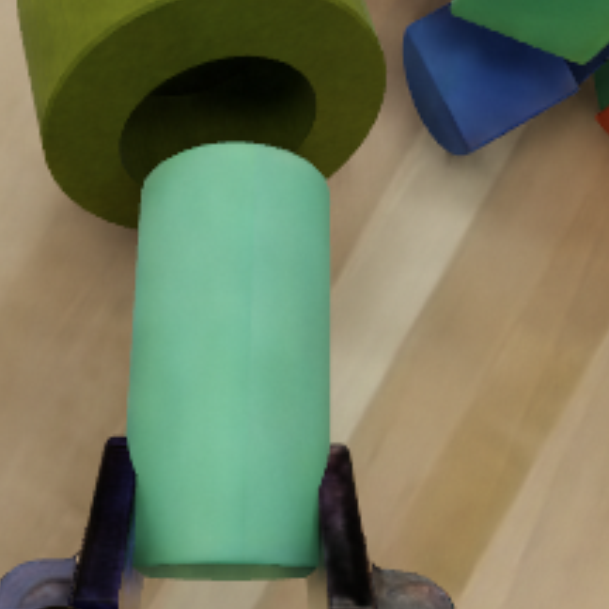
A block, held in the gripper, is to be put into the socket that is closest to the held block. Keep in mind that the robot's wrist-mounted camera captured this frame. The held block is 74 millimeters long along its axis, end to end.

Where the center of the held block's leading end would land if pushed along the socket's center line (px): (221, 144)
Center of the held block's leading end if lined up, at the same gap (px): (232, 188)
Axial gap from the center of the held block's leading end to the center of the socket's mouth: 12.5 mm

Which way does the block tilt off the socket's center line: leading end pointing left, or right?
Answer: Right

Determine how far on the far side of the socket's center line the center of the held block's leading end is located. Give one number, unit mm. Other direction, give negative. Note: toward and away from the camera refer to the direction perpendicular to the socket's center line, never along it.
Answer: 3.0
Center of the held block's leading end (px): (235, 197)
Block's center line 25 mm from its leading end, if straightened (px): (264, 309)
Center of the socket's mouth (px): (218, 135)
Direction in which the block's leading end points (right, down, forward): [0.02, -0.97, 0.24]
